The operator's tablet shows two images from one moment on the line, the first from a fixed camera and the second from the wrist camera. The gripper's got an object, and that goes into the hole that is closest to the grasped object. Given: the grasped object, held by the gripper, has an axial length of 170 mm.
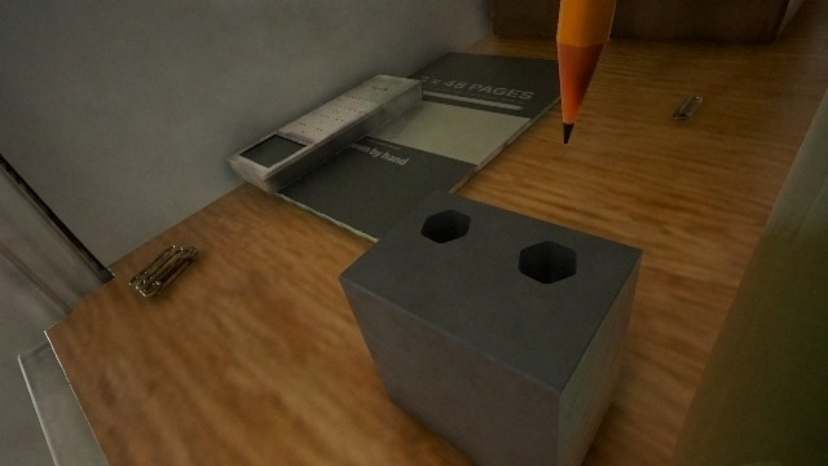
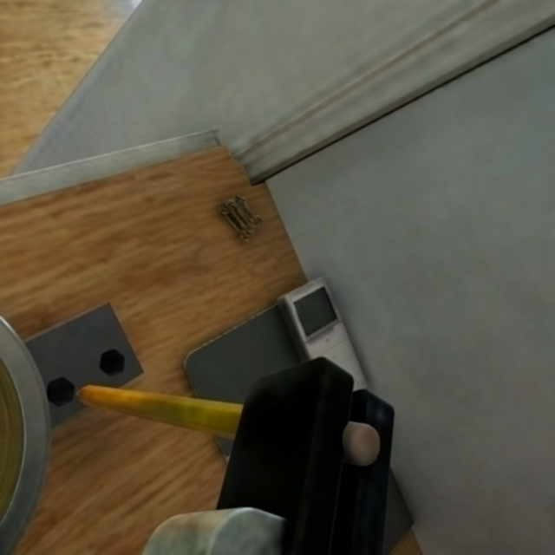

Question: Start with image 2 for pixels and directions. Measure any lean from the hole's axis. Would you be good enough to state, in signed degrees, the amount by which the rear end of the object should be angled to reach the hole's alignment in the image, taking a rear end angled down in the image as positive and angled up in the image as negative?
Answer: -4°
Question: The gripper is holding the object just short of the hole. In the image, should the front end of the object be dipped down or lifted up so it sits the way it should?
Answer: down
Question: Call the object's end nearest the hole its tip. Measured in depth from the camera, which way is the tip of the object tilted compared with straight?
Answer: Away from the camera
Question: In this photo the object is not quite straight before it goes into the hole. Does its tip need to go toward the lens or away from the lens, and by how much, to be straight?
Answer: Toward the lens, 4°
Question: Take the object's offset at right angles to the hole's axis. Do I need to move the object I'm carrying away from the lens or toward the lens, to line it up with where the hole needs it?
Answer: I need to move it away from the lens.
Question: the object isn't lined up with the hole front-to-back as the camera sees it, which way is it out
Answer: forward, toward the camera
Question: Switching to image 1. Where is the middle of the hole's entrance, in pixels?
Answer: [547, 261]
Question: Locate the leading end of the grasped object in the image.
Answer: [565, 143]
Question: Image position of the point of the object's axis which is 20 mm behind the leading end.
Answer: [584, 14]
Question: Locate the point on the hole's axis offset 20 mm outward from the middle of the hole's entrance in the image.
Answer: [548, 183]
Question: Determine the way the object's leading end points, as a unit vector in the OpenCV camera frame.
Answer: [0.10, 0.75, 0.66]
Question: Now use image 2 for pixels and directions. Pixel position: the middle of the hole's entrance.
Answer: [60, 391]
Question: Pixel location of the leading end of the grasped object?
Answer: [76, 392]
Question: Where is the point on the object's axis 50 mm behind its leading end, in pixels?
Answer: [117, 399]
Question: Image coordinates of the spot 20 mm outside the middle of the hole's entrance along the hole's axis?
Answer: [76, 390]
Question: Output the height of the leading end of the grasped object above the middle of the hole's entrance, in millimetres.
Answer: 29 mm
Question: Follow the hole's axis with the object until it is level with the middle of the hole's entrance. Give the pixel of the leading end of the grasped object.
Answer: [53, 394]
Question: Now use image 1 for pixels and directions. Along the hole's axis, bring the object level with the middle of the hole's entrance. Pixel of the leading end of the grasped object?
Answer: [561, 268]
